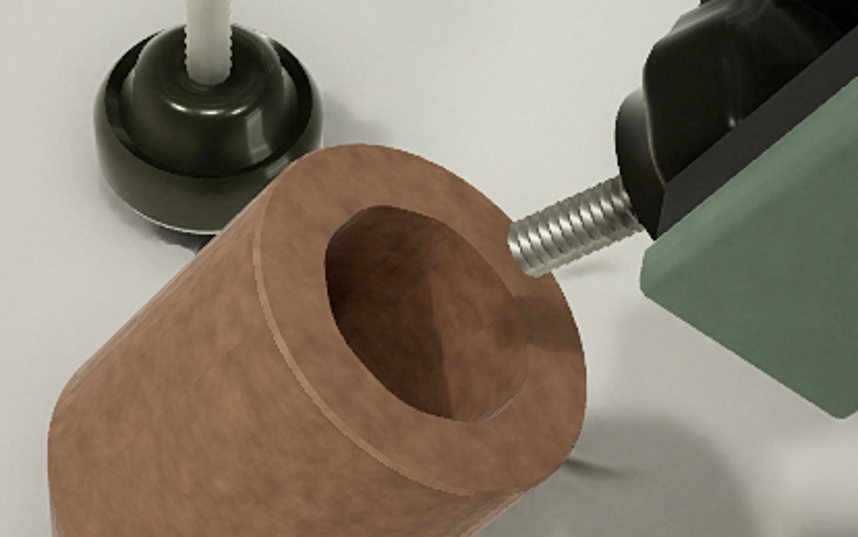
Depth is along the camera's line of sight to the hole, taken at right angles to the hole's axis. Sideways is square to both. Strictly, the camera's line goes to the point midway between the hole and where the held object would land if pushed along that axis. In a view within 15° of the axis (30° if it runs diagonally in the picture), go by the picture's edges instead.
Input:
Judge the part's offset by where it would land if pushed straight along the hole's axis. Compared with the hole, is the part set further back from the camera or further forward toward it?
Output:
Further back
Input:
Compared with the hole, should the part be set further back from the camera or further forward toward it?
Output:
Further forward
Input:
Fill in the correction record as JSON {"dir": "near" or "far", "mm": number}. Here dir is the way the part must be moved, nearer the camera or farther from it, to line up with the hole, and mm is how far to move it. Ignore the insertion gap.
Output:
{"dir": "near", "mm": 2.2}
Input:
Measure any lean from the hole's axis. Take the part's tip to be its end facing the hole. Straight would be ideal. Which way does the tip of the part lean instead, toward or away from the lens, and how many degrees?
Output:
Toward the lens, 5°
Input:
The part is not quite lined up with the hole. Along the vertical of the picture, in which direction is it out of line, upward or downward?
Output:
Downward
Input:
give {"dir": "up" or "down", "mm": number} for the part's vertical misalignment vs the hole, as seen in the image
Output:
{"dir": "down", "mm": 1.6}
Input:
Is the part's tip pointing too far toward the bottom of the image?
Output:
No
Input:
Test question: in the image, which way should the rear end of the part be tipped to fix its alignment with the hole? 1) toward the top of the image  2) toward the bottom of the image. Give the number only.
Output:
1
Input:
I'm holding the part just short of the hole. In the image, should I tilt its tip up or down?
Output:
Down
